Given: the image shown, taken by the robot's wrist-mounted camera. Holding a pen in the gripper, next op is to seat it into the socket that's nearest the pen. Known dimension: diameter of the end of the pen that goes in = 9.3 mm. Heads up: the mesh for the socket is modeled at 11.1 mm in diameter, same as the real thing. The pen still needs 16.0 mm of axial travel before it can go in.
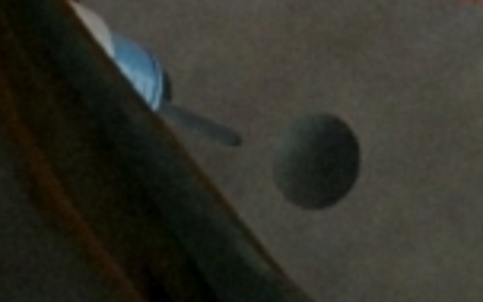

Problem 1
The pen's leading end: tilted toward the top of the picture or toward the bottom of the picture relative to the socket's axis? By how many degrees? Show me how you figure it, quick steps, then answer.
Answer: Leading end at (238, 141)
10 mm back along its center line: (191, 121)
If it were straight, that would be at (188, 127)
The difference has a component of 6.7 px toward the top of the picture
At about 9.94 px/mm, that's 6.7 / 9.94 = 0.7 mm
Its rear end leans asin(0.7 / 10) = 4° that way, so its leading end points toward the bottom of the picture
Final answer: 4 degrees down
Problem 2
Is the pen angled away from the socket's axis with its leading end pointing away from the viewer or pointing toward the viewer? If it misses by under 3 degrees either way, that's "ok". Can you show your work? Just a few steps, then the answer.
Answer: If it were straight, the pen would be seen about 32° from end-on
It's seen about 31° from end-on
Its rear end leans 32 - 31 = 1° toward the viewer, so its leading end points away from the viewer
Final answer: ok
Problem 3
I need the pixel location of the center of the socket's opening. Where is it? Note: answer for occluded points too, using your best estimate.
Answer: (315, 161)
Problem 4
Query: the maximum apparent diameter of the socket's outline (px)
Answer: 99
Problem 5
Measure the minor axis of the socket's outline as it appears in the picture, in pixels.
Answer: 87
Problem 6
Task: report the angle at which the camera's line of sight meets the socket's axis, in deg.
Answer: 29
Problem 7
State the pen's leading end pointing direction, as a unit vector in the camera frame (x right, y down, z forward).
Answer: [0.57, 0.25, 0.78]
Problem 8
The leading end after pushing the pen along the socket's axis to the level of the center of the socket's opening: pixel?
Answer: (311, 163)
